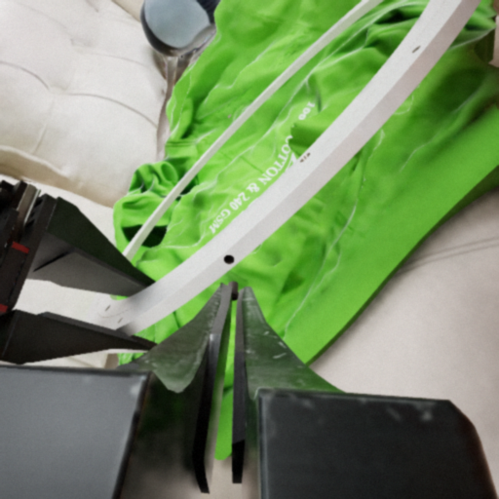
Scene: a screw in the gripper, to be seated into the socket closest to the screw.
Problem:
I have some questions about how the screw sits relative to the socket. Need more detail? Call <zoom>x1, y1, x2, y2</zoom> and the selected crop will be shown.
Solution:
<zoom>180, 220, 280, 320</zoom>
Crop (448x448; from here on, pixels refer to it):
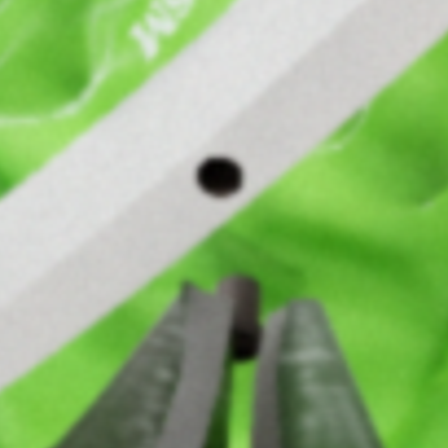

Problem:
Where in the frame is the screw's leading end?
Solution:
(238, 290)

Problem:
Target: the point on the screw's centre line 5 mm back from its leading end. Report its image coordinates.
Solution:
(237, 330)

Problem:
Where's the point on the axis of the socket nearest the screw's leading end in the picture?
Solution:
(210, 230)

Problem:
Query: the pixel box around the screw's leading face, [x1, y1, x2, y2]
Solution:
[215, 274, 261, 307]

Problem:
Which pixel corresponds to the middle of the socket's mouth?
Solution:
(219, 177)

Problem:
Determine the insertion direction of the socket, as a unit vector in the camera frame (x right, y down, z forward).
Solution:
[0.04, -0.49, 0.87]

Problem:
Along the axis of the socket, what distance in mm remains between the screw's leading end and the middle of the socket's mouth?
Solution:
9.1 mm

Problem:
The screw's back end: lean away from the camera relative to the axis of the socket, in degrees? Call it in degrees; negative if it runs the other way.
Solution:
9

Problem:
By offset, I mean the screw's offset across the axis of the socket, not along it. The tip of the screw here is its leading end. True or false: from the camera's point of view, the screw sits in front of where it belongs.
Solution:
False

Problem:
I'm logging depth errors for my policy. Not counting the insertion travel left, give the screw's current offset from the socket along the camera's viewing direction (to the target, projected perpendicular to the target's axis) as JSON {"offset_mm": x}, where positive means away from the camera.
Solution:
{"offset_mm": 5.9}

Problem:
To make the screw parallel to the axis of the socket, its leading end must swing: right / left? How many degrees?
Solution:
right, 5 degrees

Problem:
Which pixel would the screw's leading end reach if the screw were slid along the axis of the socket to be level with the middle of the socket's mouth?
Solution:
(245, 235)

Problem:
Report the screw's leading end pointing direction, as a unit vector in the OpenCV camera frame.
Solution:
[-0.02, -0.63, 0.77]
